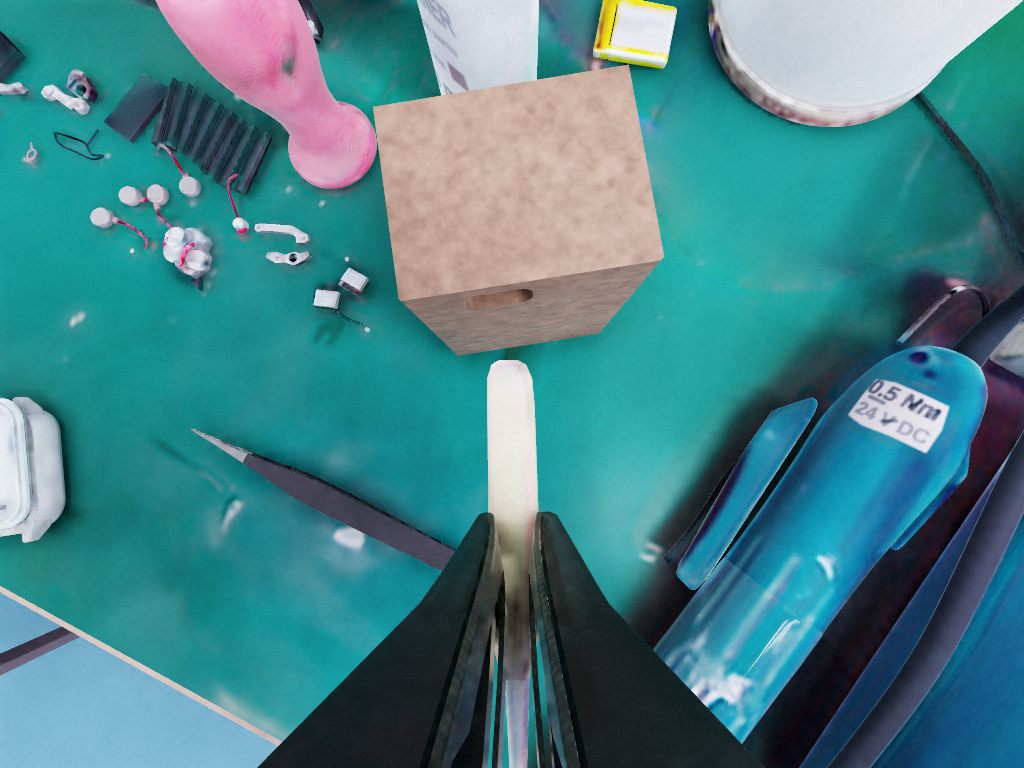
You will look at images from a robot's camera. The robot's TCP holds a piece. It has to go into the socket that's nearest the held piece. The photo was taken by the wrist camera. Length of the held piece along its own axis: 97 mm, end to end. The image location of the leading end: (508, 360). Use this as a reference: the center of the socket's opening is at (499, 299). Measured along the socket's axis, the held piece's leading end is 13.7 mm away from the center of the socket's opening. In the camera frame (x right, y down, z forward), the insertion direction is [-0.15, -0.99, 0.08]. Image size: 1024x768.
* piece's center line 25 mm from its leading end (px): (510, 475)
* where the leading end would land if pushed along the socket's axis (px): (499, 299)
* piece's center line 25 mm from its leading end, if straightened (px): (526, 474)
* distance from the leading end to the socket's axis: 0.5 mm
